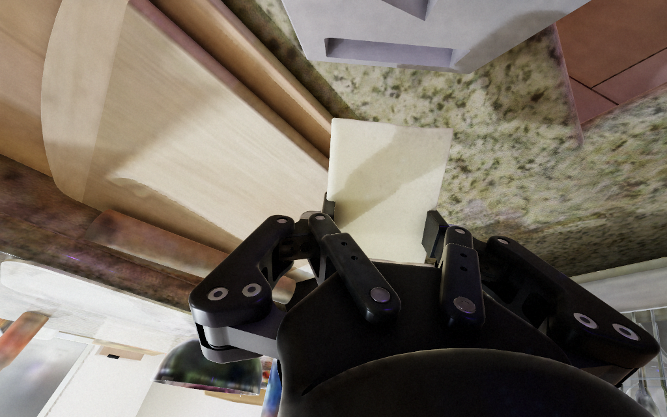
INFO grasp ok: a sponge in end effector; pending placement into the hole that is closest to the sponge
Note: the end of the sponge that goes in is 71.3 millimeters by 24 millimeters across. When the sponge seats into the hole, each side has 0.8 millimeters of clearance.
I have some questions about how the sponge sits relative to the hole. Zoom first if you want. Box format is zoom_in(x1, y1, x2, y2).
zoom_in(270, 0, 630, 360)
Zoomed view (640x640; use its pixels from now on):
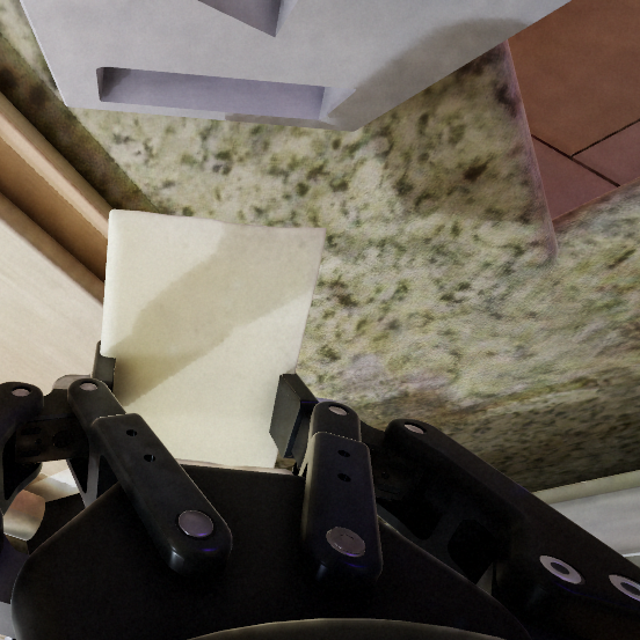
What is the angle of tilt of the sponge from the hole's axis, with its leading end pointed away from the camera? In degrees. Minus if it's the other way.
-0.8
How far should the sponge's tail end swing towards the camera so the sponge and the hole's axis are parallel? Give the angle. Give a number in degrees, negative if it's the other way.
+0.8
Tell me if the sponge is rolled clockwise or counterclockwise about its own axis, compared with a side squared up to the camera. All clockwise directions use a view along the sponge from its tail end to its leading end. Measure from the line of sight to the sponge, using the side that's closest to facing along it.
clockwise
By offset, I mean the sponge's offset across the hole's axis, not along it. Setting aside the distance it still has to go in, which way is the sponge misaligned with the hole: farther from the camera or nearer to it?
Farther
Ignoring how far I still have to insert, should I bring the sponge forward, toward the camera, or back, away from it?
I should bring it forward.
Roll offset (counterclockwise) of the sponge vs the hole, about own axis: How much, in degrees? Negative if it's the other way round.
-0.9
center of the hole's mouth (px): (216, 95)
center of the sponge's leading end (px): (212, 220)
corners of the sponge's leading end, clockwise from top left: (109, 208), (329, 227), (300, 231), (112, 215)
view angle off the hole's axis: 70.2°
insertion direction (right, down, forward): [0.09, -0.96, -0.25]
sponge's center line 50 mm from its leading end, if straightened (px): (191, 361)
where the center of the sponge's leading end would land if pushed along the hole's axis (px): (228, 108)
